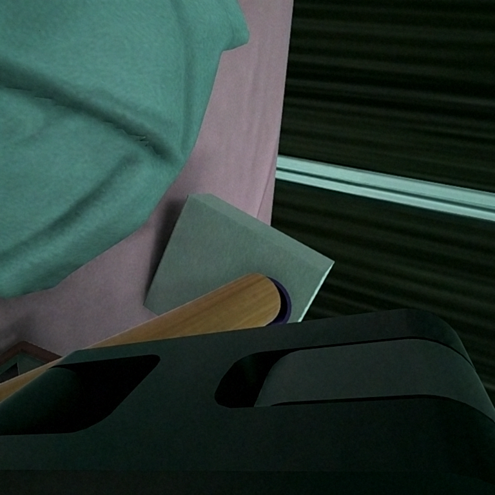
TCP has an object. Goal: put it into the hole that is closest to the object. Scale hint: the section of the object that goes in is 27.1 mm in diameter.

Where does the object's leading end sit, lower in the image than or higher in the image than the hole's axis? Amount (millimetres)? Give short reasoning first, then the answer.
Leading end at (258, 297), hole at (262, 304)
Gap along the axis ≈ 14.2 mm
Pushed straight in, it lands at (266, 290)
Its miss has a component of 14.2 px up in the image
Scale that way ≈ 1.75 px/mm
Offset = 14.2 / 1.75 = 8.1 mm
Answer: Higher, 8.1 mm

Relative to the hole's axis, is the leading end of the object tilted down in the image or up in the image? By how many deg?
Up, 3 degrees

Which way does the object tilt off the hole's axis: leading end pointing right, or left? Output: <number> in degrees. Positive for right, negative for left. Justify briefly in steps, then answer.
Leading end at (258, 297)
50 mm back along its center line: (197, 333)
If it were straight, that would be at (217, 331)
The difference has a component of 21.7 px left
At about 2.28 px/mm, that's 21.7 / 2.28 = 9.5 mm
Its rear end leans asin(9.5 / 50) = 11° that way, so its leading end points right
Answer: 11
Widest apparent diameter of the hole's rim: 51 px
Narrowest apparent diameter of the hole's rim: 46 px
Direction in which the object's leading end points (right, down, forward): [0.52, -0.18, 0.84]
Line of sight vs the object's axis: 35 degrees
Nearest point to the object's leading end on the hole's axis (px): (254, 312)
